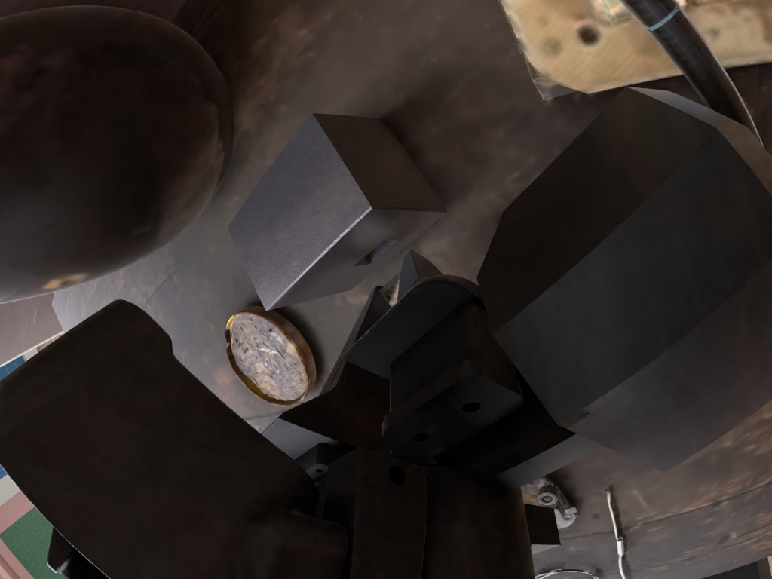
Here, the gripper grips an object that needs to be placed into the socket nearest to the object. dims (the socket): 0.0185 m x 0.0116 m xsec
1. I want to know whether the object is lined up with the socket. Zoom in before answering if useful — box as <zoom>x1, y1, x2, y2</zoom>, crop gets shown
<zoom>330, 210, 450, 330</zoom>
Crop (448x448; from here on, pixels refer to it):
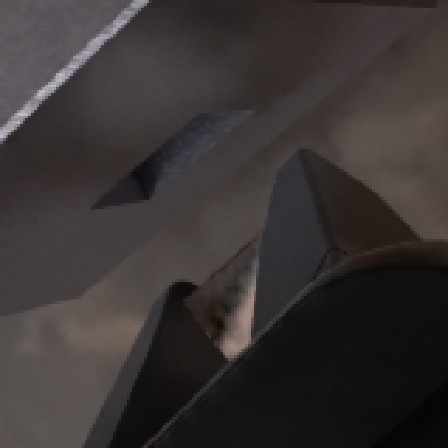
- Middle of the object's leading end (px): (258, 243)
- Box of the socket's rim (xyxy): [86, 109, 257, 210]
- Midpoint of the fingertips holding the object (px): (265, 256)
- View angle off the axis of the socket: 74.2°
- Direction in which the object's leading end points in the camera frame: [-0.61, -0.78, 0.12]
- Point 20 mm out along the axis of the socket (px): (263, 314)
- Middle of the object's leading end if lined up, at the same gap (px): (233, 262)
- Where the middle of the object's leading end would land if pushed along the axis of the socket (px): (195, 138)

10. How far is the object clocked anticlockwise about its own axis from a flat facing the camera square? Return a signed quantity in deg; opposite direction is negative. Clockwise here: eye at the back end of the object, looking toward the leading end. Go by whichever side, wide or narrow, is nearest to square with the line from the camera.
19.9

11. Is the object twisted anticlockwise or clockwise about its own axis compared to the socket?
Clockwise

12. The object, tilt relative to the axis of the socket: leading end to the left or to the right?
Left

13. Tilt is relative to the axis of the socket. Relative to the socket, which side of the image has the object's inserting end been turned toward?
Left

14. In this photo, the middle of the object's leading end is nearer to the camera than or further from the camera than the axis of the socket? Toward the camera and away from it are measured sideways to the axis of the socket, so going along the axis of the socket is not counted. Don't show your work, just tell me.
Nearer

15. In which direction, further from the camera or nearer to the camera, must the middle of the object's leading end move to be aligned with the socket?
Further

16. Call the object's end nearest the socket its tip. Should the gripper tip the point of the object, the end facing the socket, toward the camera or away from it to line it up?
Away from it

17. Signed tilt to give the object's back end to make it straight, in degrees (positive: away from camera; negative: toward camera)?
-3.4°
